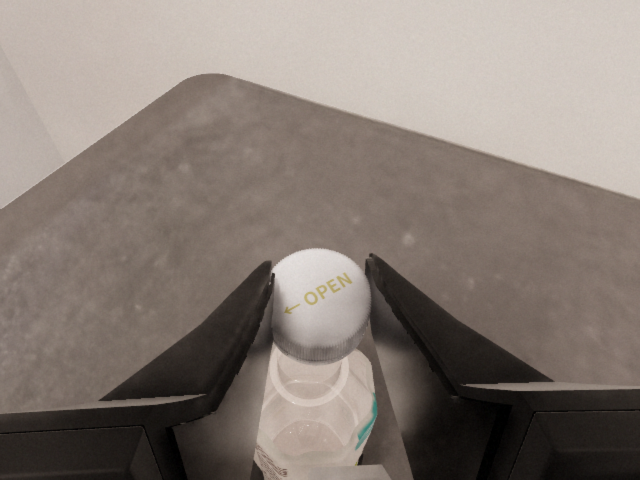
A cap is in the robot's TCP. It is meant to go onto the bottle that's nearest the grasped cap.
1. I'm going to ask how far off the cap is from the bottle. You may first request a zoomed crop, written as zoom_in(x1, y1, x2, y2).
zoom_in(210, 250, 430, 470)
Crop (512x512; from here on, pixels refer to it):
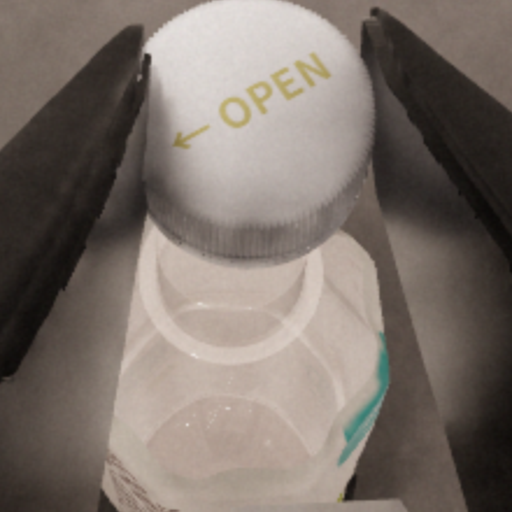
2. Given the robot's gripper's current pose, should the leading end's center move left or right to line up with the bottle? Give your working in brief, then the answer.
Leading end at (248,153), bottle at (232,234)
Gap along the axis ≈ 33.8 mm
Pushed straight on, it lands at (244,260)
Its miss has a component of 12.3 px right
Scale that way ≈ 6.39 px/mm
Offset = 12.3 / 6.39 = 1.9 mm
Answer: Left
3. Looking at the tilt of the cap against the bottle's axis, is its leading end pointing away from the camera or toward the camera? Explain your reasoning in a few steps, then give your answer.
Leading end at (248,153)
10 mm back along its center line: (248,120)
If it were straight, that would be at (250,111)
The difference has a component of 8.0 px toward the camera
At about 7.21 px/mm, that's 8.0 / 7.21 = 1.1 mm
Its top leans asin(1.1 / 10) = 6° that way, so its leading end points away from the camera
Answer: Away
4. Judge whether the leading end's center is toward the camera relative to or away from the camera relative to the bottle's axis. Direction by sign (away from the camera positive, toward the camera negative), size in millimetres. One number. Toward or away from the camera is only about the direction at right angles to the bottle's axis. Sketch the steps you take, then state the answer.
Leading end at (248,153), bottle at (232,234)
Gap along the axis ≈ 33.8 mm
Pushed straight on, it lands at (244,260)
Its miss has a component of 25.6 px toward the camera
Scale that way ≈ 6.07 px/mm
Offset = 25.6 / 6.07 = 4.2 mm
Answer: -4.2
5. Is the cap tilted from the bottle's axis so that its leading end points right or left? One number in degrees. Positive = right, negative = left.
1
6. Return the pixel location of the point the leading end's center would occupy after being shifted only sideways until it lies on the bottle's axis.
(234,124)
